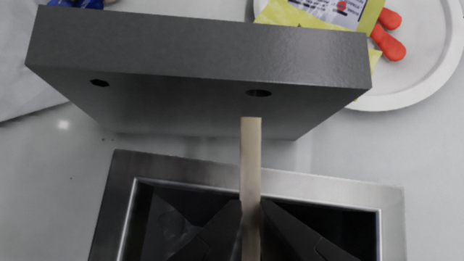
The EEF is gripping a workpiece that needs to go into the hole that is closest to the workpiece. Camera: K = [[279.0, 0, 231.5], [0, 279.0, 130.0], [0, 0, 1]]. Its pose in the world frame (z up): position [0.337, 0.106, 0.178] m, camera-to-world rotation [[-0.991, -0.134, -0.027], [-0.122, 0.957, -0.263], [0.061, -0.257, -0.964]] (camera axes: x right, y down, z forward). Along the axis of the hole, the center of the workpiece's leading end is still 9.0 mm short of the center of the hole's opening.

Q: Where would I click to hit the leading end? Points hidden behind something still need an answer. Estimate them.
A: (250, 117)
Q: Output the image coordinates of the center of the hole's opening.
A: (258, 93)
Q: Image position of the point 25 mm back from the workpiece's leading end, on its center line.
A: (250, 181)
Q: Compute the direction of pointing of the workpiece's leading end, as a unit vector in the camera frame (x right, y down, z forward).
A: [0.01, -1.00, 0.02]
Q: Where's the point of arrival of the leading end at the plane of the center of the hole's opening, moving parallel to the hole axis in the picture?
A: (250, 95)
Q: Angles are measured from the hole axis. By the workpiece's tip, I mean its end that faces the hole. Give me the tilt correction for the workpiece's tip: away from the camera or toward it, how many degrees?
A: Away from the camera, 13.9°
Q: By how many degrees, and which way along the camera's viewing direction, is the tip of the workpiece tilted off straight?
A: 13.9° toward the camera
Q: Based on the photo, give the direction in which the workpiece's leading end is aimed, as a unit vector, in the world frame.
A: [0.12, -0.96, 0.24]
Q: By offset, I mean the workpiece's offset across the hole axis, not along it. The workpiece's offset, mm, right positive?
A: -3.0 mm
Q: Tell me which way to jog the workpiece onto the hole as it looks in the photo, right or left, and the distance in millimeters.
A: Right, 3.0 millimeters
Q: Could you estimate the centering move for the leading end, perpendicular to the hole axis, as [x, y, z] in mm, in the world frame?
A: [-2.6, -0.3, 3.1]
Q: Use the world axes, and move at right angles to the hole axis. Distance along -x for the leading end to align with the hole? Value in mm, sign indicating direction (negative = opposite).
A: 2.6
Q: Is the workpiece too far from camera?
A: Yes
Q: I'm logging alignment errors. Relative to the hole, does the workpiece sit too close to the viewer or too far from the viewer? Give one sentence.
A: It sits too far from the viewer.
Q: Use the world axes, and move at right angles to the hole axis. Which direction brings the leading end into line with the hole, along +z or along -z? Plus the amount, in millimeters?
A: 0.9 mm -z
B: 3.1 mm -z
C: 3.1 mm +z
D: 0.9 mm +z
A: C
